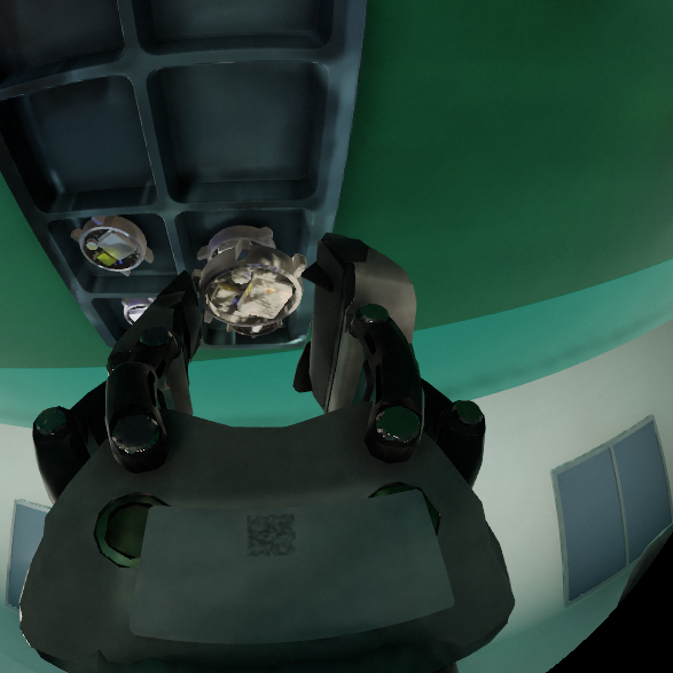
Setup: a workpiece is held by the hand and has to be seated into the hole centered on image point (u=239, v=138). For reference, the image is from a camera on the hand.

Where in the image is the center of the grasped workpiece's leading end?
(250, 278)
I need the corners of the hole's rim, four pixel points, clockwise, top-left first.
(144, 70), (329, 62), (314, 199), (171, 203)
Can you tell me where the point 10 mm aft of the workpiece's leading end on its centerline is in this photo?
(251, 299)
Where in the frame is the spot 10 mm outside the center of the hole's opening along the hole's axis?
(240, 152)
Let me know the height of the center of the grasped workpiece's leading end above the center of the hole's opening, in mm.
38.9 mm
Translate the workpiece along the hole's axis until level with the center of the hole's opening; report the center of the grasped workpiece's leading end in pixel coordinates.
(248, 208)
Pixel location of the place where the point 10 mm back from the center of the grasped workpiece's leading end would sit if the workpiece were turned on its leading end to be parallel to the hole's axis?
(251, 300)
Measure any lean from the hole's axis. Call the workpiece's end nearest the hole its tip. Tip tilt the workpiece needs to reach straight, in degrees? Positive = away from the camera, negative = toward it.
-3.5°
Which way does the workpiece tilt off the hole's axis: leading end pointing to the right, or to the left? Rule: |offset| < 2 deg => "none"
none
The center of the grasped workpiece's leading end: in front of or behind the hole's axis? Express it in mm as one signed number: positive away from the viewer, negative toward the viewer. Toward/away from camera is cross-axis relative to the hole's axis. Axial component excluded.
+35.7
